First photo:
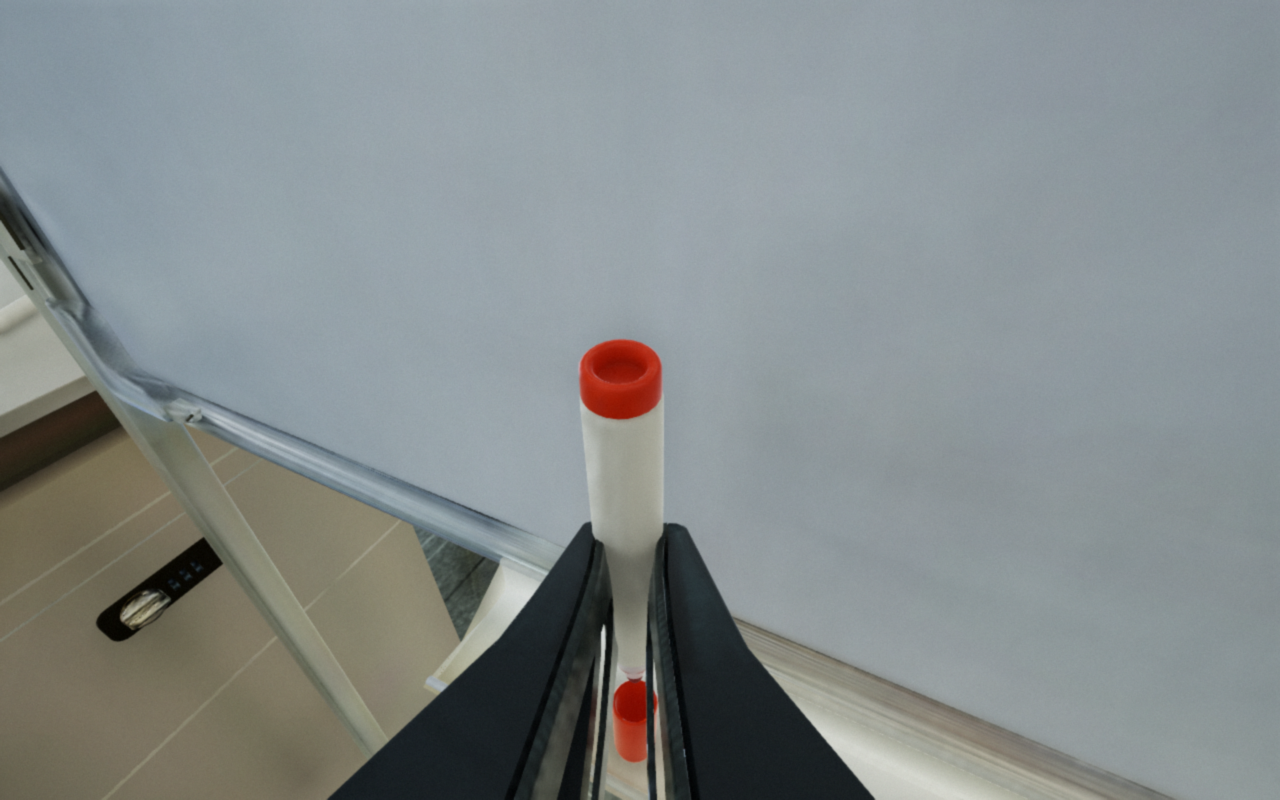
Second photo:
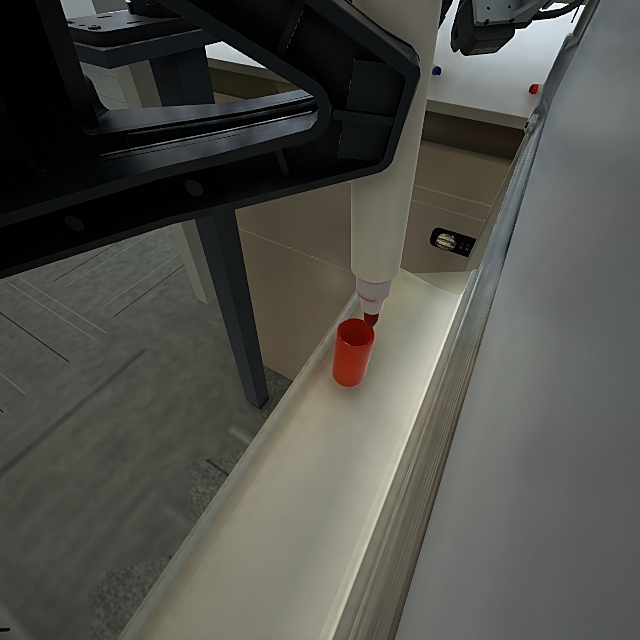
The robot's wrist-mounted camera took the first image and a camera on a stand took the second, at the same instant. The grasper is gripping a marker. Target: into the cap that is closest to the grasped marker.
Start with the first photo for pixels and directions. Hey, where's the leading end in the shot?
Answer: [634, 679]

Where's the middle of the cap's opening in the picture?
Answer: [634, 701]

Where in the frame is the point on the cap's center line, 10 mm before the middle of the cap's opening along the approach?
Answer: [634, 681]

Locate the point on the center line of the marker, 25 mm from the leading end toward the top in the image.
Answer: [632, 631]

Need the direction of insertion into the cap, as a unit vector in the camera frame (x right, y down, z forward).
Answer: [0.01, 0.78, 0.63]

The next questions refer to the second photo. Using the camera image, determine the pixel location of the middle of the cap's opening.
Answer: [355, 332]

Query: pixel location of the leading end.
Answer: [370, 326]

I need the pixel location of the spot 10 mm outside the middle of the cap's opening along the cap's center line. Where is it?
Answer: [359, 307]

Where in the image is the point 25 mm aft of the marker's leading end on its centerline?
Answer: [376, 249]

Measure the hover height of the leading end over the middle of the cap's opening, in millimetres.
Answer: 3

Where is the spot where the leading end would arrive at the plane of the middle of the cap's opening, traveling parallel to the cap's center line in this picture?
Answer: [368, 333]

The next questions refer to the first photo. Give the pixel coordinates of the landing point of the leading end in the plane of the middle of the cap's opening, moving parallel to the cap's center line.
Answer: [635, 685]

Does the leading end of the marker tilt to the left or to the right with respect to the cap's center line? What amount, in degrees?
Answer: 0.4° right

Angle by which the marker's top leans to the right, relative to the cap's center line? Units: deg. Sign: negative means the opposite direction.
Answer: -0.4

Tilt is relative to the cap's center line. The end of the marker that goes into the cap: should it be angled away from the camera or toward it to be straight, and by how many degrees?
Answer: Toward the camera, 4.4°

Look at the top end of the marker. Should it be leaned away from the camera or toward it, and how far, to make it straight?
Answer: Away from the camera, 4.4 degrees

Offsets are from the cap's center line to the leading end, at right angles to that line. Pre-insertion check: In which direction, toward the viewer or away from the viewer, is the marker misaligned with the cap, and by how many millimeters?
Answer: Away from the viewer, 4 mm

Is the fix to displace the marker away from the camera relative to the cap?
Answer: No

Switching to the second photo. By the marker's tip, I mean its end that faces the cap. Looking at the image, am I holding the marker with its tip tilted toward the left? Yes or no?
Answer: No
